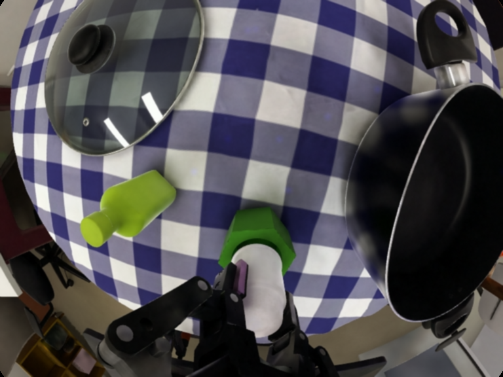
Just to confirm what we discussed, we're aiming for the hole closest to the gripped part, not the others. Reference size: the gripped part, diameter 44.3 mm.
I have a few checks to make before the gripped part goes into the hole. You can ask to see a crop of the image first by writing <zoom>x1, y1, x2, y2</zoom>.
<zoom>210, 200, 380, 370</zoom>
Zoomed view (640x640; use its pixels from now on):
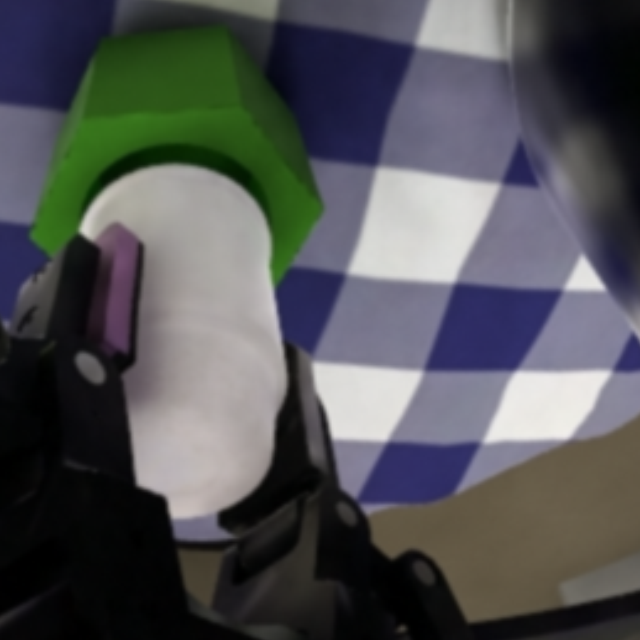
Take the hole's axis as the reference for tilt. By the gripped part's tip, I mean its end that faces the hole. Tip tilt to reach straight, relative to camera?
4° toward the camera.
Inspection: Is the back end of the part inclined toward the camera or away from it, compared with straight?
The back end is inclined 4° toward the camera.
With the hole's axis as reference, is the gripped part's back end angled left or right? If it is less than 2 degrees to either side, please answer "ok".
ok
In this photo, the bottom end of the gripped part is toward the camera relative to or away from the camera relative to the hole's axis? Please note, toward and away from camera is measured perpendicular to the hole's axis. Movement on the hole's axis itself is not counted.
Away
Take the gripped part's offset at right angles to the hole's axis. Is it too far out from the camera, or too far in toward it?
Too far out from the camera, 2.1 mm.
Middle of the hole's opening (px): [175, 227]
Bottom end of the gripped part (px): [174, 249]
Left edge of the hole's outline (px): [80, 226]
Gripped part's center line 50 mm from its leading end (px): [175, 389]
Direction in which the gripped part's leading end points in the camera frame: [0.01, -0.18, 0.98]
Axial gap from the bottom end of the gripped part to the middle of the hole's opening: 6.1 mm
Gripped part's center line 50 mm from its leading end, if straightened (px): [174, 404]
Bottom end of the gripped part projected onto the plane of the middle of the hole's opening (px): [174, 234]
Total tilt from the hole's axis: 4 degrees
